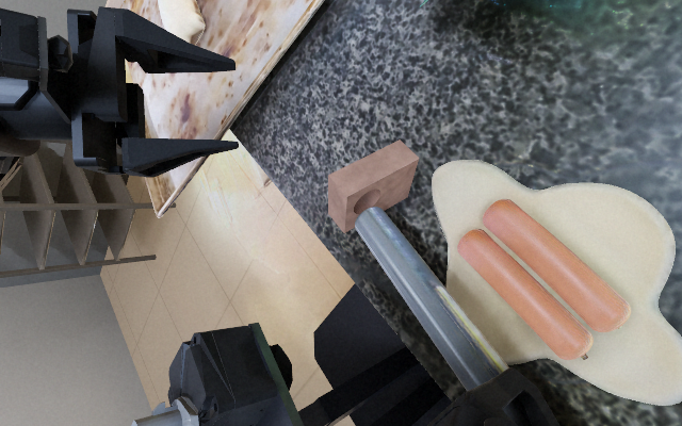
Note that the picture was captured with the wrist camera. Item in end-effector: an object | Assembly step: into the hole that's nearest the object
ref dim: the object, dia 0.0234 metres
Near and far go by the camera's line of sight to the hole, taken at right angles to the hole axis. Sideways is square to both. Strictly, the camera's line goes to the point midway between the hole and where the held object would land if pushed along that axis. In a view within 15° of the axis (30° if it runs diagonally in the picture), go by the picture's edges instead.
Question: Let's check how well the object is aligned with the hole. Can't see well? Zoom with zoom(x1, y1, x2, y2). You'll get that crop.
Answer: zoom(300, 180, 490, 370)
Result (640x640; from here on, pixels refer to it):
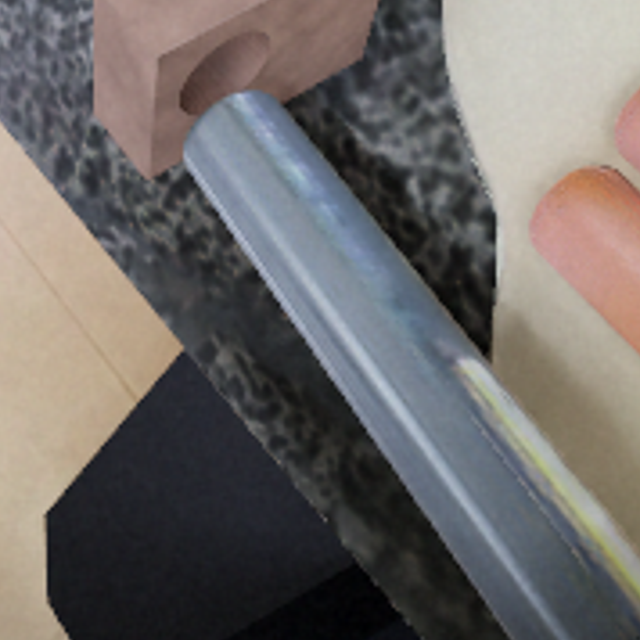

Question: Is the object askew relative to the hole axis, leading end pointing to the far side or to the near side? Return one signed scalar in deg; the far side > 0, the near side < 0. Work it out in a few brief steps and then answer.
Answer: If it were straight, the object would be seen about 66° from end-on
It's seen about 53° from end-on
Its rear end leans 66 - 53 = 13° to the near side, so its leading end points to the far side
Answer: 13

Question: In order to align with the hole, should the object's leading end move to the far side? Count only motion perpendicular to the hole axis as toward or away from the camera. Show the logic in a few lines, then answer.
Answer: Leading end at (231, 132), hole at (225, 73)
Gap along the axis ≈ 17.8 mm
Pushed straight in, it lands at (182, 74)
Its miss has a component of 27.2 px to the near side
Scale that way ≈ 2.03 px/mm
Offset = 27.2 / 2.03 = 13.4 mm
Answer: yes
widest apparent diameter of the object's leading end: 113 px
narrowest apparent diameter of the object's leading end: 68 px
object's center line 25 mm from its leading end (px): (292, 215)
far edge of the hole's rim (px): (240, 91)
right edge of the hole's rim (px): (268, 35)
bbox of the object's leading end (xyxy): [181, 88, 280, 175]
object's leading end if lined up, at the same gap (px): (274, 128)
